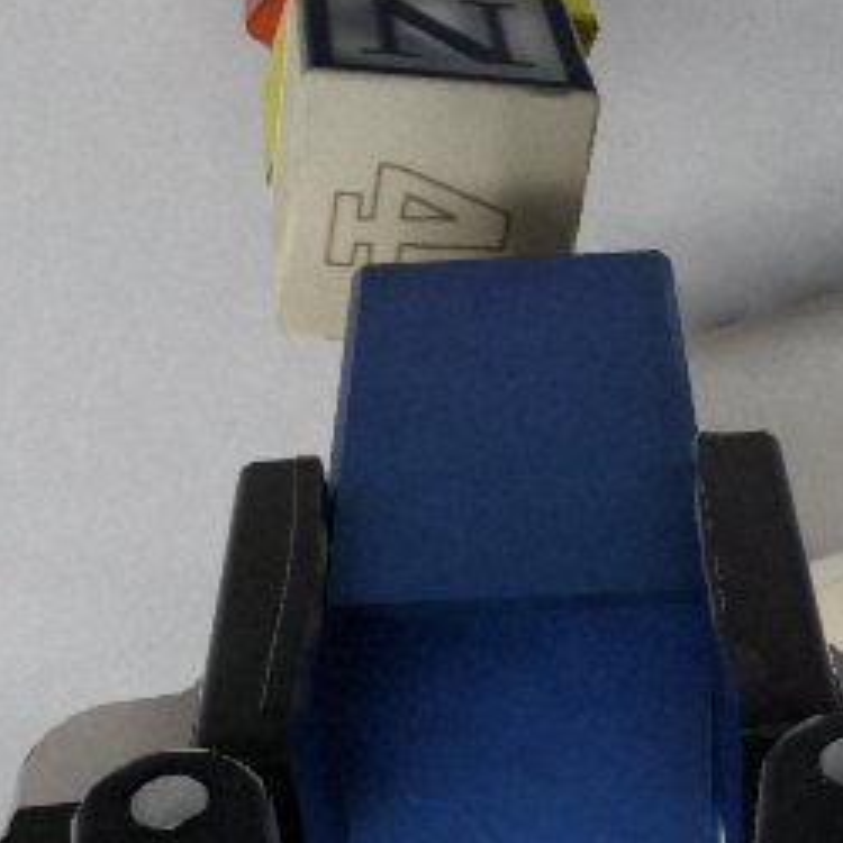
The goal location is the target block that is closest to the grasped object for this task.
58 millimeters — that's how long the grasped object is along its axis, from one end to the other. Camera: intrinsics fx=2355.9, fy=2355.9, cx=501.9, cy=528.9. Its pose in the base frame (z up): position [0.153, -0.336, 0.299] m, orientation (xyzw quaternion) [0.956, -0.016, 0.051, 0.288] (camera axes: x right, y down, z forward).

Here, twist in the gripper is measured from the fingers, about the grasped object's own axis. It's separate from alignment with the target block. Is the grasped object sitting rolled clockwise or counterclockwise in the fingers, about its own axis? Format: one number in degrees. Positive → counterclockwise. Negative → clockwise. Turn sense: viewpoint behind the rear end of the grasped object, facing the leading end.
-1.1
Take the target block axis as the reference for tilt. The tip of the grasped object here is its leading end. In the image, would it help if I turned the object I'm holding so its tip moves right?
No
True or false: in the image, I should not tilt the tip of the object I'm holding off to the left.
False
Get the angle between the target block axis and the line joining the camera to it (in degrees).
26.4°
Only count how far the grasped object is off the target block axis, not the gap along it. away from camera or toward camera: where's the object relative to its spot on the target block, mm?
away from camera, 9 mm
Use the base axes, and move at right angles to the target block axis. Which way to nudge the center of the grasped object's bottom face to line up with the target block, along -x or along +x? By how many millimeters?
-x, 6 mm
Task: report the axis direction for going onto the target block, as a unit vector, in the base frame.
[0.00, 0.00, -1.00]
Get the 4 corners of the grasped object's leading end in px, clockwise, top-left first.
(347, 261), (670, 245), (674, 518), (373, 532)
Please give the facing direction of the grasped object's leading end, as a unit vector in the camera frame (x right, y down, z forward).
[0.00, -0.52, 0.85]
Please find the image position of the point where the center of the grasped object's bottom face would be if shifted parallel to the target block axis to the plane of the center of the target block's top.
(492, 285)
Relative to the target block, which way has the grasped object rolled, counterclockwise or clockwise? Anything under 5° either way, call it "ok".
Counterclockwise
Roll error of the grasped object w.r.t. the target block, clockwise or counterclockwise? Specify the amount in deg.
Counterclockwise, 11.1°
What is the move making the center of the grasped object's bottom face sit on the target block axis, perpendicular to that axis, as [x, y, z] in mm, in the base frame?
[-5.7, 7.7, 0.0]
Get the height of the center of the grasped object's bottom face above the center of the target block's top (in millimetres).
22 mm
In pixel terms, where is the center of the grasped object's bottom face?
(516, 394)
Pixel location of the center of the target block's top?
(435, 219)
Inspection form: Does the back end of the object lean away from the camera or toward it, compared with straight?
The back end leans 3.1° toward the camera.
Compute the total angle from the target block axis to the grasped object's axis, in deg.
6.3°
